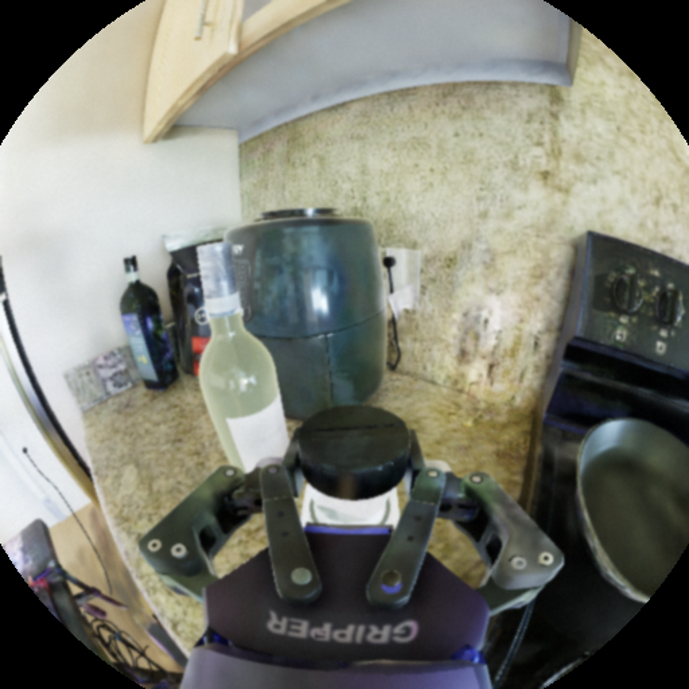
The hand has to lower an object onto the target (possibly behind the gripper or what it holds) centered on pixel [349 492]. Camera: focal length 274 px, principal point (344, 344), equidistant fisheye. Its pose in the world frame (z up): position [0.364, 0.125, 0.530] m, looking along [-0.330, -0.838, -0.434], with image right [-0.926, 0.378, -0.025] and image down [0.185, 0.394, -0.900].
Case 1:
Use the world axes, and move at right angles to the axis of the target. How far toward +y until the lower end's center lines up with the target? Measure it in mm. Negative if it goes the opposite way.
-7.2
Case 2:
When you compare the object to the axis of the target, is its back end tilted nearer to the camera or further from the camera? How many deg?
further, 9°
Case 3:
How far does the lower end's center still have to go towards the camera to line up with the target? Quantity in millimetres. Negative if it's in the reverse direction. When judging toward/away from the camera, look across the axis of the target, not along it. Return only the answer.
-6.6
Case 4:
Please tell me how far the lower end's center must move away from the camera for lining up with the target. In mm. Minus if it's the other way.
+6.6
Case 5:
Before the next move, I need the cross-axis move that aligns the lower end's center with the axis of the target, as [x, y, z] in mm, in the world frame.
[0.1, -7.2, 0.0]
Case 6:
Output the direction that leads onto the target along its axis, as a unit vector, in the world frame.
[0.00, 0.00, -1.00]
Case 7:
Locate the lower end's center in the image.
(354, 461)
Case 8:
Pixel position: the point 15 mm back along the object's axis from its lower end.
(353, 439)
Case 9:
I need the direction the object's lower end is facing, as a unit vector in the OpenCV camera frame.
[0.02, 0.96, 0.30]
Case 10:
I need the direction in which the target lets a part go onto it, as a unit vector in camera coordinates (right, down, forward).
[0.03, 0.90, 0.43]
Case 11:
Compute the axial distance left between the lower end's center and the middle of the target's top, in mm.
40.3 mm
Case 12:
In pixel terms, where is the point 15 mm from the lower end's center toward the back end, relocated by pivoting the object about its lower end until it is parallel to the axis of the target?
(354, 442)
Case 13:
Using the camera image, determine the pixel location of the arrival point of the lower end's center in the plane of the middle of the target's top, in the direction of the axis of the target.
(354, 501)
